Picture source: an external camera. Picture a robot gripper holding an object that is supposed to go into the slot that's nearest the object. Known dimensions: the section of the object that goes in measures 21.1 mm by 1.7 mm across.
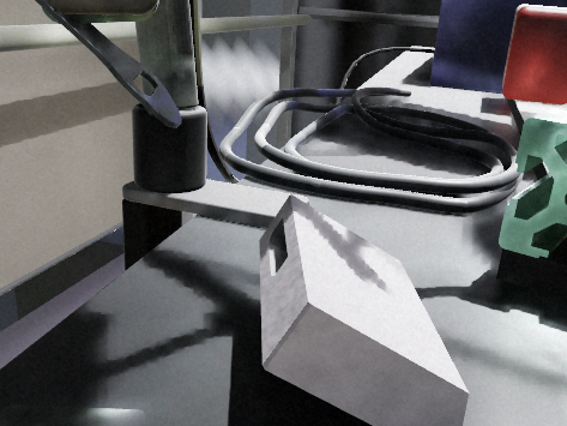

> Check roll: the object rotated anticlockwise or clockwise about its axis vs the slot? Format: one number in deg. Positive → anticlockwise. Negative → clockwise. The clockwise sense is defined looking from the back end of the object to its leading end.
-2
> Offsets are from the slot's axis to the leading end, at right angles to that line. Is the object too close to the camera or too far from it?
Too close
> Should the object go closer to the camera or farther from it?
Farther
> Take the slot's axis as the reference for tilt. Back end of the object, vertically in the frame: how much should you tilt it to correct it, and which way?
14°, down
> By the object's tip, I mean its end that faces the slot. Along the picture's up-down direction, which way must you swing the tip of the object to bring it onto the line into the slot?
Upward
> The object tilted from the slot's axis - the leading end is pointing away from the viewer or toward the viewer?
away
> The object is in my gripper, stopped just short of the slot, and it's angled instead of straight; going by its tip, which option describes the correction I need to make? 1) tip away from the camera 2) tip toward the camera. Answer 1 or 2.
2
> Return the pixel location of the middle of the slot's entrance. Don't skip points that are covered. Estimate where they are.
x=277, y=246
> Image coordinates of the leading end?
x=180, y=124
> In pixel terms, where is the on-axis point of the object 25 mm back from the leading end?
x=90, y=32
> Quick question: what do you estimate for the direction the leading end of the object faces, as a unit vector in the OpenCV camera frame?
[0.65, 0.66, 0.37]
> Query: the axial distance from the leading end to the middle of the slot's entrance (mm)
33.1 mm
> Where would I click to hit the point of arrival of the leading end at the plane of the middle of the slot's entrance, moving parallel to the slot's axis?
x=308, y=203
